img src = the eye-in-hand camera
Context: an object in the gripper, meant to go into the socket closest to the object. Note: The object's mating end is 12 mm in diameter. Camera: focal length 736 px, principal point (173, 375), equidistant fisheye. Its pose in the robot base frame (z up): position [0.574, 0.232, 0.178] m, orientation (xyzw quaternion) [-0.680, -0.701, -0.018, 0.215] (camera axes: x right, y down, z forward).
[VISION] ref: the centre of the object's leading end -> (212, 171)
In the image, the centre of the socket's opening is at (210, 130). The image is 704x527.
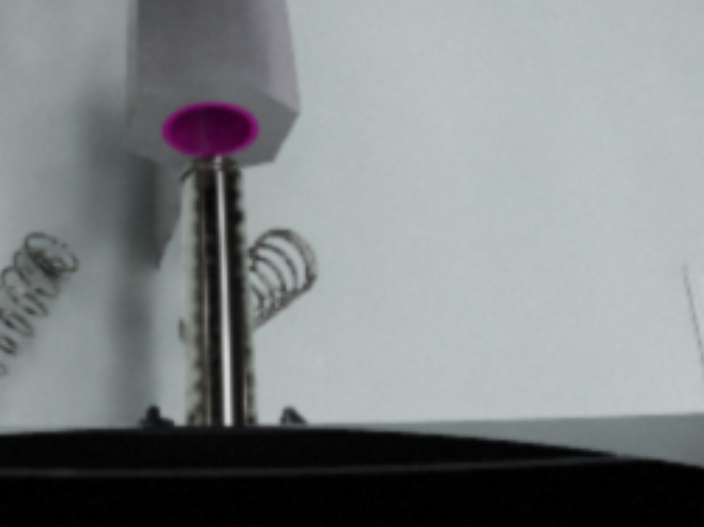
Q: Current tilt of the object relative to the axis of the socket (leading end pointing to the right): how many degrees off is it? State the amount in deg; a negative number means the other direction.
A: 0
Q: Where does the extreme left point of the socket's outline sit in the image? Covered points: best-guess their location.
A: (169, 132)
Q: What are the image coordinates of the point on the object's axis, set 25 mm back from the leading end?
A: (216, 284)
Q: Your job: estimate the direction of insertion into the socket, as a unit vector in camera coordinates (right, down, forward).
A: [-0.02, -0.96, 0.28]
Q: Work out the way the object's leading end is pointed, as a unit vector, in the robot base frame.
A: [-1.00, 0.03, -0.08]
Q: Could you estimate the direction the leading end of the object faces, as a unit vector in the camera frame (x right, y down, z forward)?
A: [-0.01, -0.93, 0.36]
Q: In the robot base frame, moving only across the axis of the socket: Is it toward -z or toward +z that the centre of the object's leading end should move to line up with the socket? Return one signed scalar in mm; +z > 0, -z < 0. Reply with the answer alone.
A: 3.5
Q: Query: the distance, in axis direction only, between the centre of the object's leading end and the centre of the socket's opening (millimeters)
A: 7.2 mm
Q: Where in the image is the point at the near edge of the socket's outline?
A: (209, 106)
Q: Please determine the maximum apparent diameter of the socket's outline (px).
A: 82 px
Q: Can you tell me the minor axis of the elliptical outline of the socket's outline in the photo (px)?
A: 46 px
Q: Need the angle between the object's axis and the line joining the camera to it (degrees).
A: 53°
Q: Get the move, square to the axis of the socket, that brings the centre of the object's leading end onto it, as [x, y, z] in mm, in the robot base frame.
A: [0.0, -1.4, 3.5]
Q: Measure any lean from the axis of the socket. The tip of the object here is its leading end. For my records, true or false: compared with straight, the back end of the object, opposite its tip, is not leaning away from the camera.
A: True
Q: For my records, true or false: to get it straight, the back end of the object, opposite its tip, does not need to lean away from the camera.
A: False
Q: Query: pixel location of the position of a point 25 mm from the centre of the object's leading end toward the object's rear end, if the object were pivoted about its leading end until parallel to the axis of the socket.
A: (217, 289)
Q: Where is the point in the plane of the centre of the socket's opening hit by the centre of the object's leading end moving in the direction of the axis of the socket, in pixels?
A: (210, 141)
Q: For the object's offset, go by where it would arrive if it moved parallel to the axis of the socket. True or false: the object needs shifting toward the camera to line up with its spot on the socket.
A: True
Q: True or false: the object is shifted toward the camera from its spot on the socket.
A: False
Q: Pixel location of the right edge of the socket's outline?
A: (251, 129)
